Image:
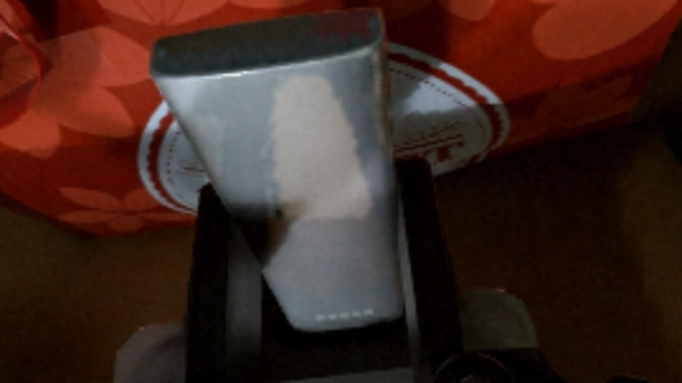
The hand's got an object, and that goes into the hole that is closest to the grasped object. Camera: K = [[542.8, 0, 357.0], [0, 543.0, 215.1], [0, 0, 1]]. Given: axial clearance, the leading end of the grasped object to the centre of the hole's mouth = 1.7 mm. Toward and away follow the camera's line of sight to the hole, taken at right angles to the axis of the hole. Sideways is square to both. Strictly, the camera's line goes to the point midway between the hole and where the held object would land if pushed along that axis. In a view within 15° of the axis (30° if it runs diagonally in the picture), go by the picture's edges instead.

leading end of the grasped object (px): (347, 311)
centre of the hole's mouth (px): (331, 325)
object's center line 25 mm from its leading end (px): (334, 270)
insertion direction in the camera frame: [0.11, 0.53, 0.84]
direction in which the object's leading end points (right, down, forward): [0.10, 0.53, 0.84]
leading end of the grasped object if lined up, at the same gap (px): (330, 323)
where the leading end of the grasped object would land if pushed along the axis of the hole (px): (348, 313)
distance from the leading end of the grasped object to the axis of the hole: 5.4 mm
